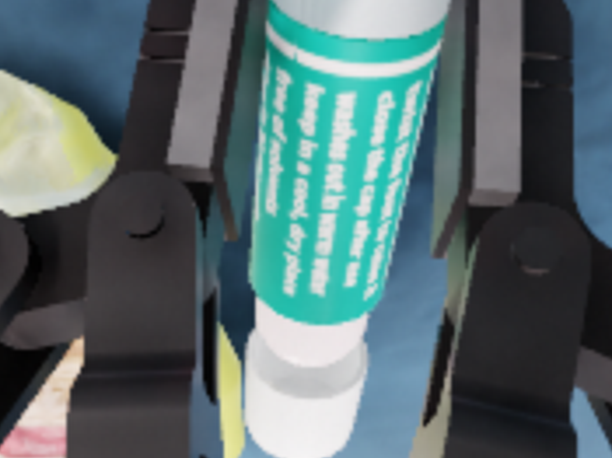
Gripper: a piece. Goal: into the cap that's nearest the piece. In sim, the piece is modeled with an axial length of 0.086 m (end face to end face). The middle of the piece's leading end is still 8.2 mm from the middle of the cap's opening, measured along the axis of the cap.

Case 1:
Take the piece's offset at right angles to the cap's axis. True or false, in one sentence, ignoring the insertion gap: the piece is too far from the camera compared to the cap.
False, it is not too far from the camera.
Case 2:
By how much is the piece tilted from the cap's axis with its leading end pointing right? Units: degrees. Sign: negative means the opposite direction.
-0.7
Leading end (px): (308, 332)
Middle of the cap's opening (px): (307, 351)
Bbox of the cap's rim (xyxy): [255, 312, 359, 393]
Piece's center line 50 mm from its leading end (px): (338, 129)
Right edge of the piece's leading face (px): (354, 338)
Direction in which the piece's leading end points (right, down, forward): [-0.06, 0.70, 0.72]
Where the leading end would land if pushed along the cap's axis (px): (305, 357)
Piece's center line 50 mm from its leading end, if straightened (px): (335, 128)
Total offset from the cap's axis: 2.0 mm
